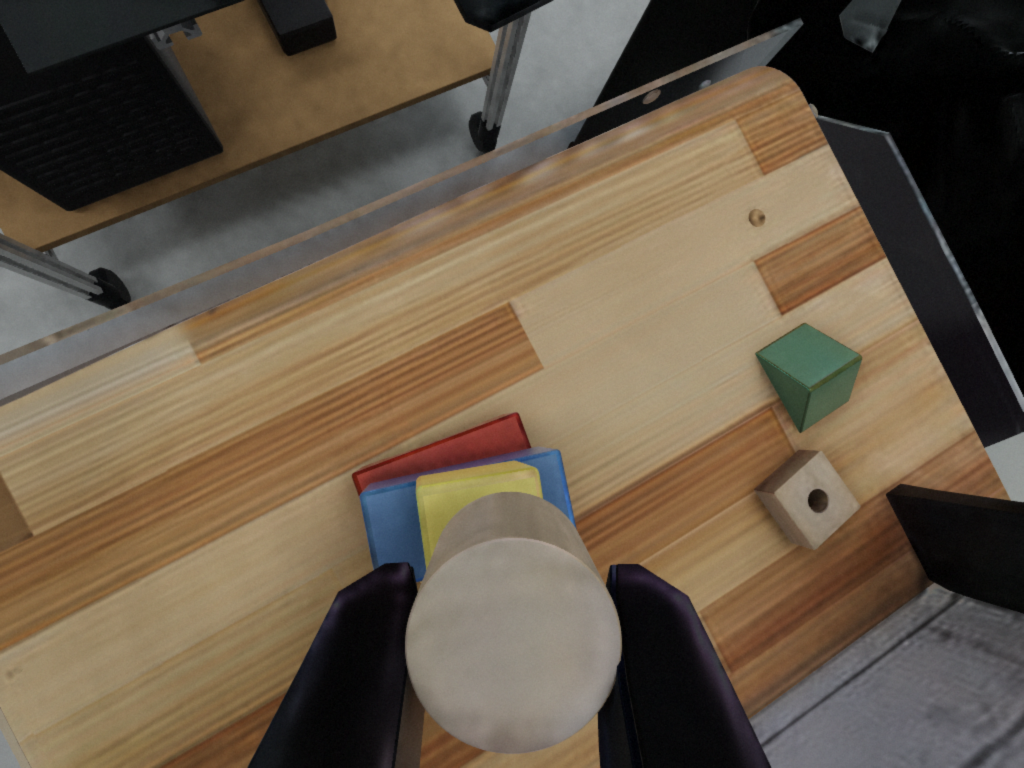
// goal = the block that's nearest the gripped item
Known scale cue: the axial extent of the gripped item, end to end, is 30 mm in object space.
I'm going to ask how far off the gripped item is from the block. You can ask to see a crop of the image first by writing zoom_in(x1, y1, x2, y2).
zoom_in(290, 400, 610, 720)
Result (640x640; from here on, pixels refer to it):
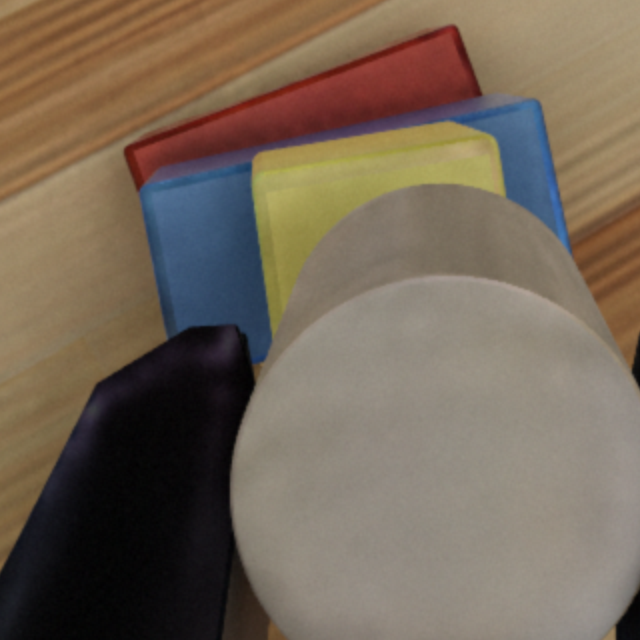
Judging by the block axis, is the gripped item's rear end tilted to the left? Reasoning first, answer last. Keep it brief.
Leading end at (439, 335)
20 mm back along its center line: (444, 428)
If it were straight, that would be at (483, 403)
The difference has a component of 38.7 px to the left
At about 13.38 px/mm, that's 38.7 / 13.38 = 2.9 mm
Its rear end leans asin(2.9 / 20) = 8° that way, so its leading end points to the right
Answer: yes
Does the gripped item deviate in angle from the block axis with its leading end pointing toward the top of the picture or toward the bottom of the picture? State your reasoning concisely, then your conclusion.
Leading end at (439, 335)
20 mm back along its center line: (444, 428)
If it were straight, that would be at (483, 403)
The difference has a component of 24.0 px toward the bottom of the picture
At about 13.99 px/mm, that's 24.0 / 13.99 = 1.7 mm
Its rear end leans asin(1.7 / 20) = 5° that way, so its leading end points toward the top of the picture
Answer: up
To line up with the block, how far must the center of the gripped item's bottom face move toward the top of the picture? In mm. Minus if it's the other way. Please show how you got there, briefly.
Leading end at (439, 335), block at (394, 275)
Gap along the axis ≈ 29.4 mm
Pushed straight on, it lands at (399, 272)
Its miss has a component of 3.1 px toward the top of the picture
Scale that way ≈ 8.62 px/mm
Offset = 3.1 / 8.62 = 0.4 mm
Answer: -0.4
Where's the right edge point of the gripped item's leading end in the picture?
(592, 336)
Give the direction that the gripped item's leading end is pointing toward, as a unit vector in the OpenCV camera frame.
[-0.02, -0.01, 1.00]
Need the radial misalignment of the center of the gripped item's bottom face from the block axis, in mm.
0.7
